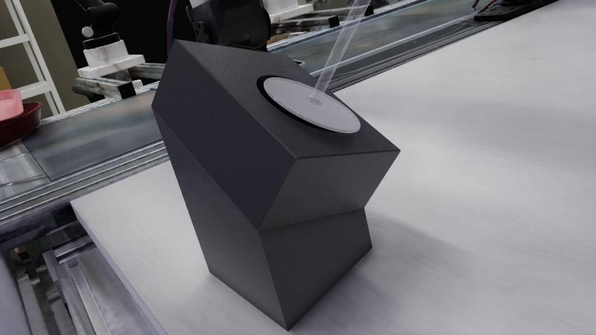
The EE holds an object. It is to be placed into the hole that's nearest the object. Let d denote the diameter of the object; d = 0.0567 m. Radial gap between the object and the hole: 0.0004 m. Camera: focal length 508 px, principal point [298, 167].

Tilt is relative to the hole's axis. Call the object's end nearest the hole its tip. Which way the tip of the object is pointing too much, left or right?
It points too much to the right.
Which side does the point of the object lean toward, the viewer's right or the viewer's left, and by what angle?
The viewer's right, 2°
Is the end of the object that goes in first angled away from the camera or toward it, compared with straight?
toward
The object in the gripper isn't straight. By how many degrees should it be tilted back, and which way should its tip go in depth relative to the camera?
3°, tip away from the camera
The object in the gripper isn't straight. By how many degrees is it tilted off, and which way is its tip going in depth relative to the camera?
3°, tip toward the camera
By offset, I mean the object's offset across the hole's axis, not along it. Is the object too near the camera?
Yes
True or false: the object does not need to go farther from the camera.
False
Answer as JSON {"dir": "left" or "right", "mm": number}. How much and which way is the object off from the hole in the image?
{"dir": "right", "mm": 4.4}
